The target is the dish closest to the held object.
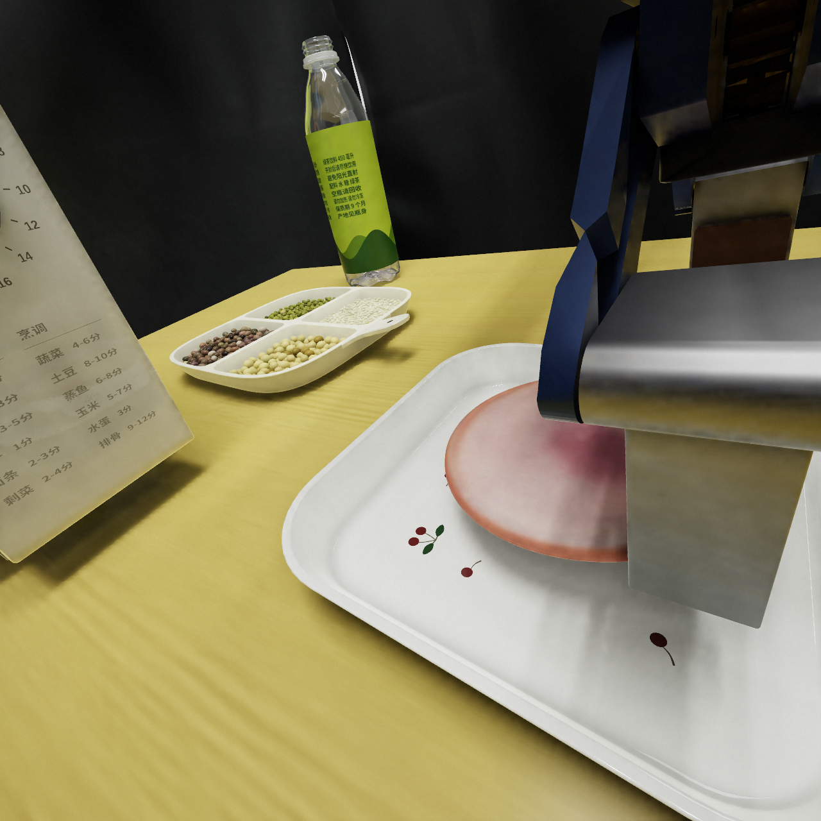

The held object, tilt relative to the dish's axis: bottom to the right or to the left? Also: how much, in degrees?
2.8° right
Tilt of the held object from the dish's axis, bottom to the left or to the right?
right
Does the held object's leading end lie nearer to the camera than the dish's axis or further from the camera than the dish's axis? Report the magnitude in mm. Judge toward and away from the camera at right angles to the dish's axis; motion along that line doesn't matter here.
2 mm nearer
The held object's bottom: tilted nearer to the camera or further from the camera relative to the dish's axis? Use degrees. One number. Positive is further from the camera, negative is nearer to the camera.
-0.9
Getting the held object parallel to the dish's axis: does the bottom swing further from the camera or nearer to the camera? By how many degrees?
0.9° further
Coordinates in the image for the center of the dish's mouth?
[563, 452]
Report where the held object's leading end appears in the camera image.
[582, 449]
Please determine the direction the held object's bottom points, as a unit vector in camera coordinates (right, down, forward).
[0.24, 0.84, 0.49]
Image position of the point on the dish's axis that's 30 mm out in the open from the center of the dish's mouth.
[562, 371]
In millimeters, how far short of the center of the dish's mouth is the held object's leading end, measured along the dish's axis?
3 mm
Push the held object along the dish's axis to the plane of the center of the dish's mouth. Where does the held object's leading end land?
[581, 457]
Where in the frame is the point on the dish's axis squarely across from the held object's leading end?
[563, 444]
